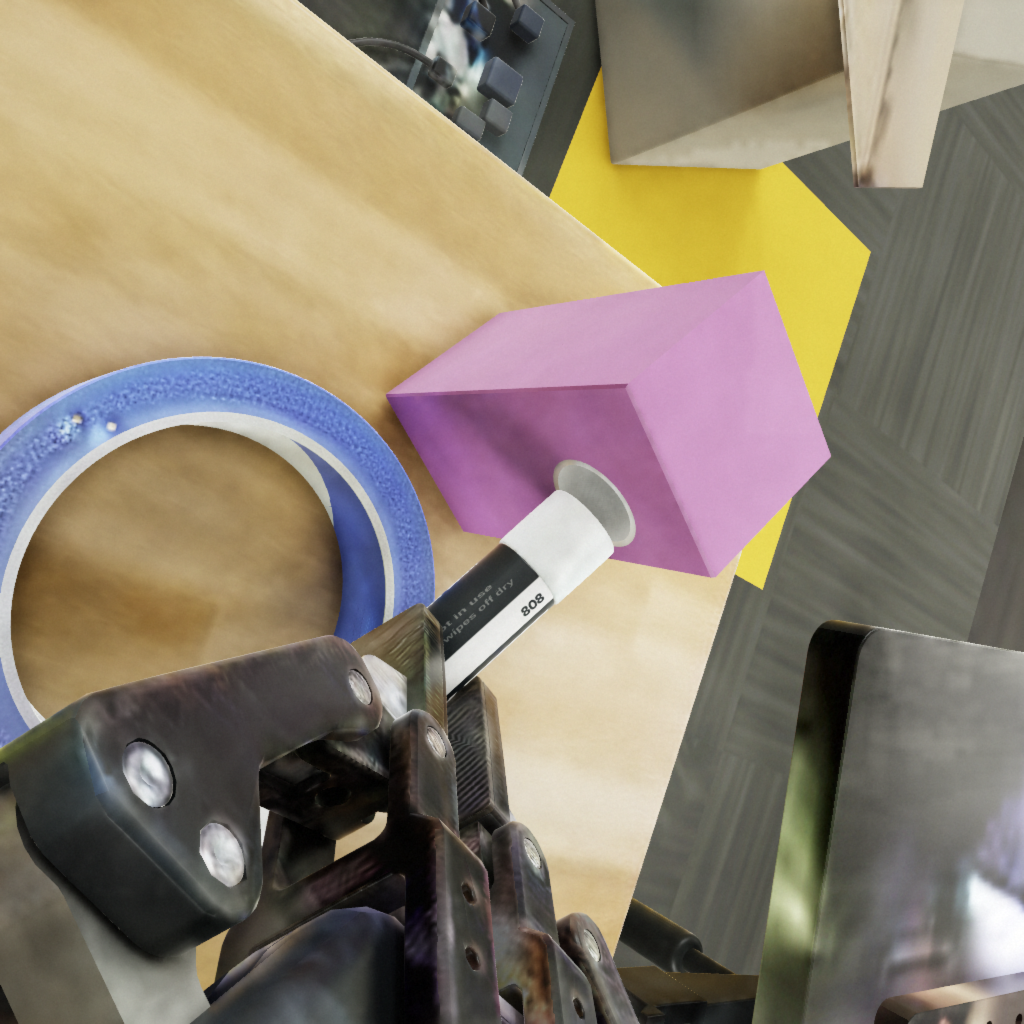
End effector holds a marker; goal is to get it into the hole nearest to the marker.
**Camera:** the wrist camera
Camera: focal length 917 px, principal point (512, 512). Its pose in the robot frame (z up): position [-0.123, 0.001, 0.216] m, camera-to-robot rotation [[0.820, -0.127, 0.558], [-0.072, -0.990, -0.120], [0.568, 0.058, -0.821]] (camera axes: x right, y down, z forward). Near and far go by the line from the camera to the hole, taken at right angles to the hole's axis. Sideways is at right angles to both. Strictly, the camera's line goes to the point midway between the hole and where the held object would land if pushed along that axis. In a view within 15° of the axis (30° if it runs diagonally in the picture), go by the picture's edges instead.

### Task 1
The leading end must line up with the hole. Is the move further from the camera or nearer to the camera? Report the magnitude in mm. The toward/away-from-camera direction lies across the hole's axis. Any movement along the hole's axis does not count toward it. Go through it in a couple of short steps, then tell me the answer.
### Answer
Leading end at (584, 521), hole at (593, 503)
Gap along the axis ≈ 2.8 mm
Pushed straight in, it lands at (593, 513)
Its miss has a component of 6.8 px further from the camera
Scale that way ≈ 2.31 px/mm
Offset = 6.8 / 2.31 = 2.9 mm
Final answer: 2.9 mm nearer

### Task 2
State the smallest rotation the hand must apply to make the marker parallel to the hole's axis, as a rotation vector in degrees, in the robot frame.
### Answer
[-6, 11, -6]

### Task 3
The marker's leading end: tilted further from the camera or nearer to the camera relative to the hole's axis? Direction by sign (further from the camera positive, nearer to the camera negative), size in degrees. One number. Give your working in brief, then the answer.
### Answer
If it were straight, the marker would be seen about 61° from end-on
It's seen about 75° from end-on
Its tail end leans 75 - 61 = 14° further from the camera, so its leading end points nearer to the camera
Final answer: -14

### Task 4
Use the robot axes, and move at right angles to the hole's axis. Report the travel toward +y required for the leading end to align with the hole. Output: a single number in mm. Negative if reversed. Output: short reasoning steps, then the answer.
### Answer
Move toward the bottom of the picture ≈ -1.6 mm, along [0.42, -0.77, 0.47]
Move further from the camera ≈ -2.9 mm, along [0.23, -0.41, -0.88]
y: -1.6 × -0.77 + -2.9 × -0.41 = 2.4 mm
Final answer: 2.4

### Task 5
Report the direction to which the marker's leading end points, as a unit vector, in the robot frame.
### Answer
[0.80, 0.56, 0.21]

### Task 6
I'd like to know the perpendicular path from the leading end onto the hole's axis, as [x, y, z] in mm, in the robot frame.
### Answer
[-1.3, 2.4, 1.9]
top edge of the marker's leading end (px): (556, 490)
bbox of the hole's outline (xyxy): [558, 465, 630, 541]
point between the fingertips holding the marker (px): (417, 674)
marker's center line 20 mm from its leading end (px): (516, 583)
